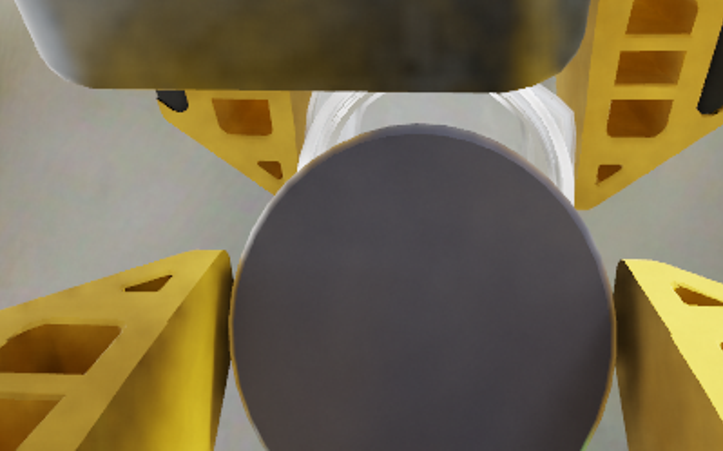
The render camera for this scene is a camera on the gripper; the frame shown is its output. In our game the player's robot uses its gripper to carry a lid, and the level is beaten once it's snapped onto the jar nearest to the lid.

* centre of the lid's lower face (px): (420, 306)
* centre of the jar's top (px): (433, 188)
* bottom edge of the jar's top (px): (434, 337)
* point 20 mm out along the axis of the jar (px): (430, 204)
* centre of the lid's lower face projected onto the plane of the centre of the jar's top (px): (422, 289)
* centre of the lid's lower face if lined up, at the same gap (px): (432, 195)
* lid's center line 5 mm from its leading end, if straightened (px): (419, 317)
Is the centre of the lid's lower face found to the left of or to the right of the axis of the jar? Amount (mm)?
left, 1.7 mm
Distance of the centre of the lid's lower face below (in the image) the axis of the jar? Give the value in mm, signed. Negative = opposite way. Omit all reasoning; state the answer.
15.1
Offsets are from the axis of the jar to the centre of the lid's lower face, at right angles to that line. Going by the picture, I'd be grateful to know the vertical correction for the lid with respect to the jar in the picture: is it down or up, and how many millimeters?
Up, 15.1 mm
